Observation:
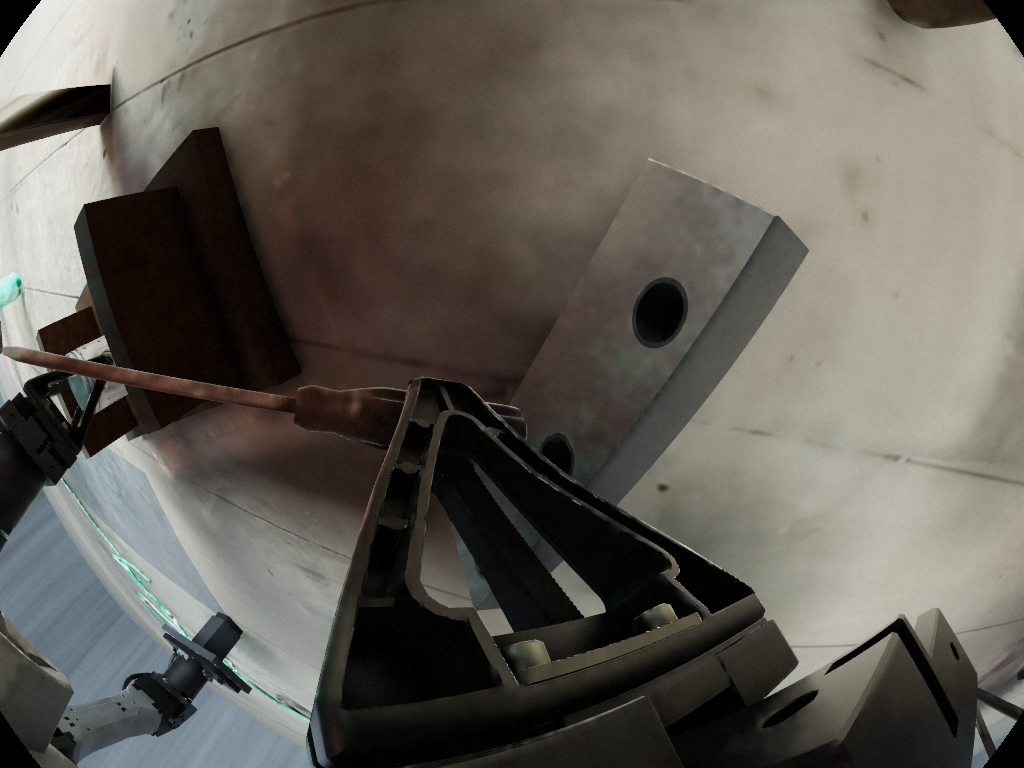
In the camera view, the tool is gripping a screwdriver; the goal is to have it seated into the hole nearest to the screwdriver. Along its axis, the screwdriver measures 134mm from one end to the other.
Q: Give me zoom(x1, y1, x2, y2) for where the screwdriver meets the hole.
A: zoom(300, 250, 670, 620)
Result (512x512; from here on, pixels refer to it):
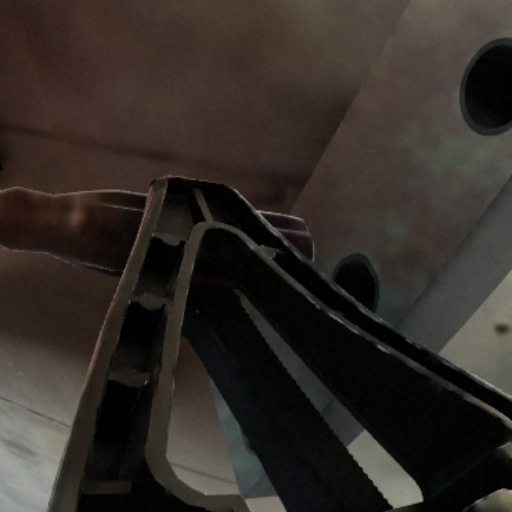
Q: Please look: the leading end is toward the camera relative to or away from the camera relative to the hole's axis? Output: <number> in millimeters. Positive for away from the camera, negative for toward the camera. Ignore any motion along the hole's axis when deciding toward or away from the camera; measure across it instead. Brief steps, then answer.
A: Leading end at (301, 255), hole at (351, 295)
Gap along the axis ≈ 14.2 mm
Pushed straight in, it lands at (361, 263)
Its miss has a component of 6.5 px toward the camera
Scale that way ≈ 2.99 px/mm
Offset = 6.5 / 2.99 = 2.2 mm
Final answer: -2.2
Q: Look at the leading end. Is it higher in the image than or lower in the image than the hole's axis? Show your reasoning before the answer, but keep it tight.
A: Leading end at (301, 255), hole at (351, 295)
Gap along the axis ≈ 14.2 mm
Pushed straight in, it lands at (361, 263)
Its miss has a component of 33.6 px up in the image
Scale that way ≈ 4.97 px/mm
Offset = 33.6 / 4.97 = 6.8 mm
Final answer: Higher
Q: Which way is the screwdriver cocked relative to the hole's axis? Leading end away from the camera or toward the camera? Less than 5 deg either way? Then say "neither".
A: neither
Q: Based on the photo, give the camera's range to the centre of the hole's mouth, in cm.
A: 11.8 cm
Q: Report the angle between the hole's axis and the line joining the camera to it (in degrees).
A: 53 deg
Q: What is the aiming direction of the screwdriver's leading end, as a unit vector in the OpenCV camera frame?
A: [0.86, 0.15, 0.48]
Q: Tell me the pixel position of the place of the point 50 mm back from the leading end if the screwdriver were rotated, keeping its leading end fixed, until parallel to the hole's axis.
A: (25, 216)
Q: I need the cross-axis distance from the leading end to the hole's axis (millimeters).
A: 7.1 mm
